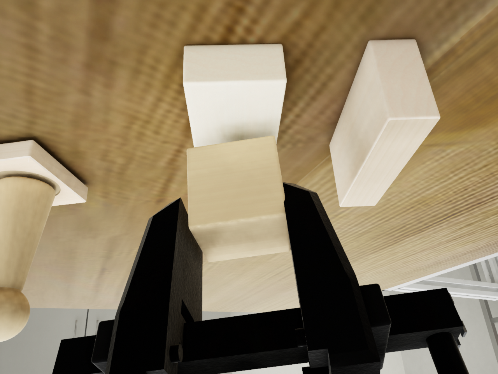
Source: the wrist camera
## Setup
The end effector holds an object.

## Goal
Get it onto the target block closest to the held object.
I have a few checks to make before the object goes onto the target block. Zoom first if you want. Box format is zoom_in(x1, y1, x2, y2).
zoom_in(120, 40, 360, 280)
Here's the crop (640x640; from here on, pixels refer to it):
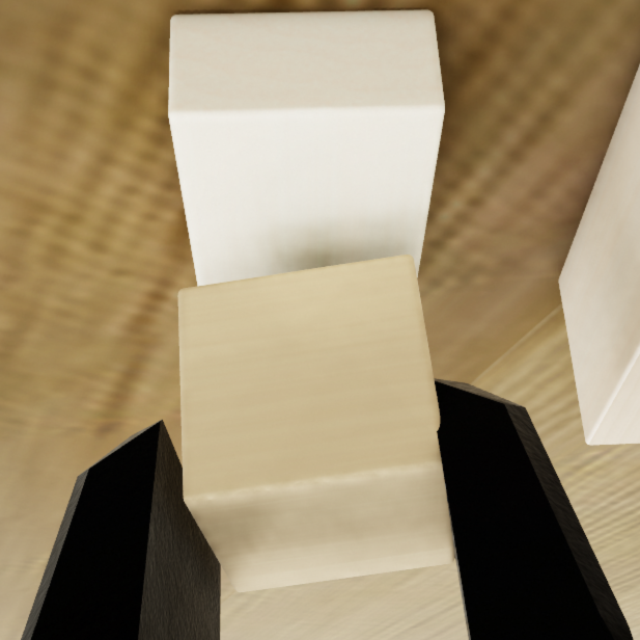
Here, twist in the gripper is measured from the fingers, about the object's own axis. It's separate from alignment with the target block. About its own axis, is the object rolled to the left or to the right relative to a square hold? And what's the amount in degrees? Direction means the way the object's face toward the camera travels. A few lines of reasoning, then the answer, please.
Across its leading end, its midline runs from x=203, y=350 to x=419, y=318
Square in the fingers, that would run from x=203, y=351 to x=419, y=316
So it's rolled about 1° to the right
So: right, 1°
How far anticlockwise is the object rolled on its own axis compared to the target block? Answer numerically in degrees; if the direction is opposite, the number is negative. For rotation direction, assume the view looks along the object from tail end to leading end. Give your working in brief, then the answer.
Across its leading end, its midline runs from x=203, y=350 to x=419, y=318
Matched to the target block, that would run from x=200, y=342 to x=419, y=326
So it's rolled about 8° anticlockwise
So: 8
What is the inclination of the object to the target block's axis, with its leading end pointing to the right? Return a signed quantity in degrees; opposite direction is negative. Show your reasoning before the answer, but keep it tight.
Leading end at x=310, y=334
20 mm back along its center line: x=325, y=474
If it were straight, that would be at x=317, y=480
The difference has a component of 7.6 px to the right
At about 8.41 px/mm, that's 7.6 / 8.41 = 0.9 mm
Its tail end leans asin(0.9 / 20) = 3° that way, so its leading end points to the left
So: -3
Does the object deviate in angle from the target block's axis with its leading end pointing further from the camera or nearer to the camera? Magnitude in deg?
further, 5°
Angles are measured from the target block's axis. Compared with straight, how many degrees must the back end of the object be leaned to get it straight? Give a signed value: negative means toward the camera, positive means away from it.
+5°
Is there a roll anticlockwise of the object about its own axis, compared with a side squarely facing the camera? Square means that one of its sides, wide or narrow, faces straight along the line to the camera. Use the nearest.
yes
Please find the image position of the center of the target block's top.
x=308, y=265
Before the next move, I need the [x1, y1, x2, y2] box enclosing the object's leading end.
[176, 250, 425, 404]
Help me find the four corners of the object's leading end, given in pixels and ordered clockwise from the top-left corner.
x=176, y=286, x=412, y=250, x=425, y=375, x=226, y=404
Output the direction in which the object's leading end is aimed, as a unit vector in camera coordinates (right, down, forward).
[-0.10, -0.85, 0.51]
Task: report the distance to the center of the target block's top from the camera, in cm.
14.5 cm
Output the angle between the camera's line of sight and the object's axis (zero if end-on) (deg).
56°
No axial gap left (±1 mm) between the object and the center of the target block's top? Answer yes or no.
no
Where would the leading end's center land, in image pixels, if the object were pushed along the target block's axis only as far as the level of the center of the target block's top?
x=307, y=265
